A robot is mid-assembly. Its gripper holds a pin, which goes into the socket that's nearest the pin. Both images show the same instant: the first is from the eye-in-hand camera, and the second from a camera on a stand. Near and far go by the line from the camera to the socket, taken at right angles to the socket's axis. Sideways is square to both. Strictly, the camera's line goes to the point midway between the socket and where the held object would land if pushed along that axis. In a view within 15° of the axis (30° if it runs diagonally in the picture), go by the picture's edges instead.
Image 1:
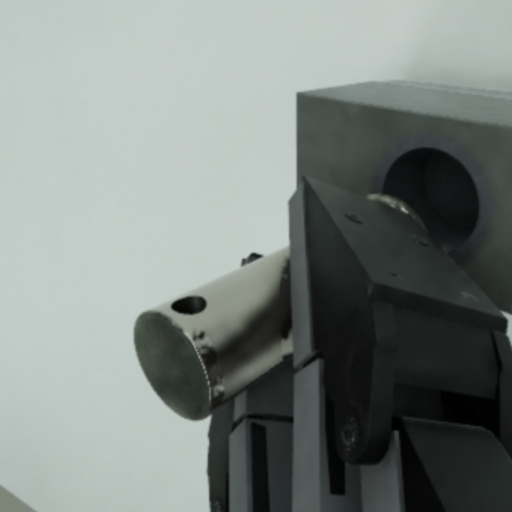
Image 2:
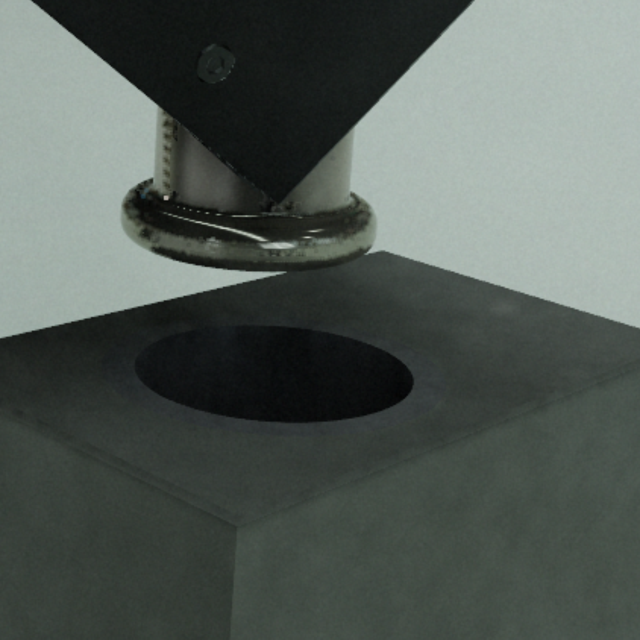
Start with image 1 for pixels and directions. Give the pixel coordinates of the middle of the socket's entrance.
[428, 202]
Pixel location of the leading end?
[387, 243]
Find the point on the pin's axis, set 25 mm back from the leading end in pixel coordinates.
[324, 279]
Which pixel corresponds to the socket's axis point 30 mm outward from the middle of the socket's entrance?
[358, 238]
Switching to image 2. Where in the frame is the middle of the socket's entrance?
[275, 369]
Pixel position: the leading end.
[248, 240]
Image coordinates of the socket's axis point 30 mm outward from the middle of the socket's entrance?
[297, 62]
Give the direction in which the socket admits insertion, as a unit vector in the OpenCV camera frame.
[-0.08, 0.97, 0.23]
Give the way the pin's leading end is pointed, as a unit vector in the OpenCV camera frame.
[-0.08, 0.97, 0.23]
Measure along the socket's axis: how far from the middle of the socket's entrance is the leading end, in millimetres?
10 mm
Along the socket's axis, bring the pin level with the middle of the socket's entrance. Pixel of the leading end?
[242, 335]
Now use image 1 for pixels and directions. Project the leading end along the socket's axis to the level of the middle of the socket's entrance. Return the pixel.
[408, 231]
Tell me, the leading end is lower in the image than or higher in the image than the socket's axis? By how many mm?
4 mm lower
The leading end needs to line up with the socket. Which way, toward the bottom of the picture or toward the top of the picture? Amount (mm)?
4 mm up
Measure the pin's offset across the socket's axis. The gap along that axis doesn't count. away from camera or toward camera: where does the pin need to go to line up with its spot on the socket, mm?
toward camera, 9 mm
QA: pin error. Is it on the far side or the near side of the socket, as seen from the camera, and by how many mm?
Far side, 9 mm
